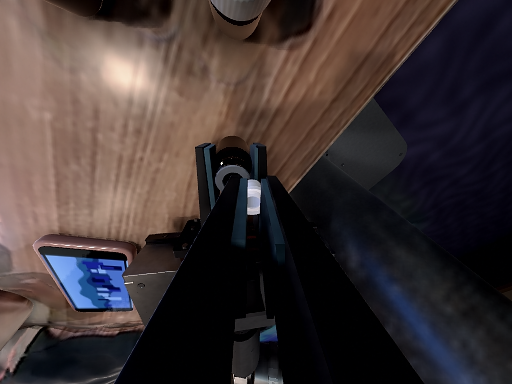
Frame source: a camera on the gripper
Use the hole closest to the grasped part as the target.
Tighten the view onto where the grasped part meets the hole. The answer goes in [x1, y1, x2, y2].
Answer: [200, 150, 300, 250]
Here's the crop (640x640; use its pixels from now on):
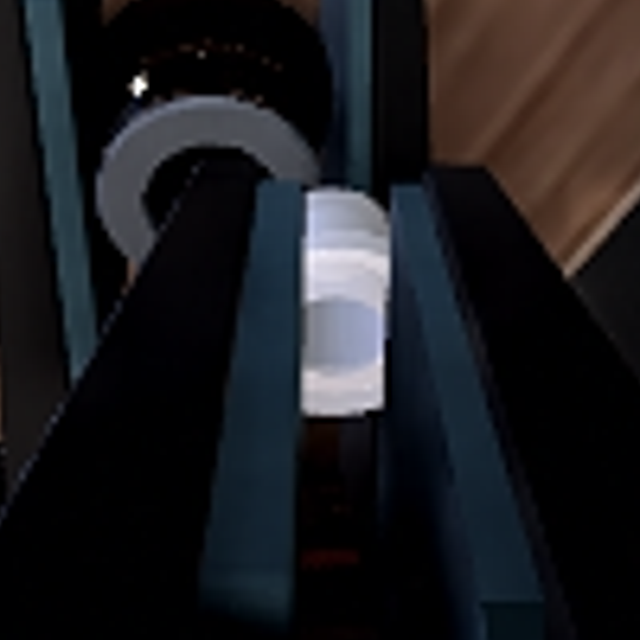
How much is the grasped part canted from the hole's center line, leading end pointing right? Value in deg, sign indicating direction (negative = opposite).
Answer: 5
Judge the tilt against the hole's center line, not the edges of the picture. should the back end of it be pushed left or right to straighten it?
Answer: right
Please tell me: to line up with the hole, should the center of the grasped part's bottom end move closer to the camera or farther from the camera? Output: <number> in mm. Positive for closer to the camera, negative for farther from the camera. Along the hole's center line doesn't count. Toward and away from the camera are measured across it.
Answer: 2.3
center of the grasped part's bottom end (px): [333, 236]
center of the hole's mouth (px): [212, 204]
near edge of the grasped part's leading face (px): [330, 187]
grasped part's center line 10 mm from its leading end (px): [335, 316]
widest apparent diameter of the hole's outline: 131 px
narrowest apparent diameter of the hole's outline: 110 px
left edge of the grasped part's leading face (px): [273, 239]
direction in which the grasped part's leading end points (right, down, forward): [-0.04, -0.64, 0.77]
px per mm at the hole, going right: 11.9
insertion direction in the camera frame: [-0.13, -0.58, 0.81]
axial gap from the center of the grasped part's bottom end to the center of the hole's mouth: 3.1 mm
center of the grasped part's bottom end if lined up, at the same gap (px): [213, 224]
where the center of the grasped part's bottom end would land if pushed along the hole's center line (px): [329, 216]
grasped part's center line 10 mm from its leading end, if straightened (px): [347, 309]
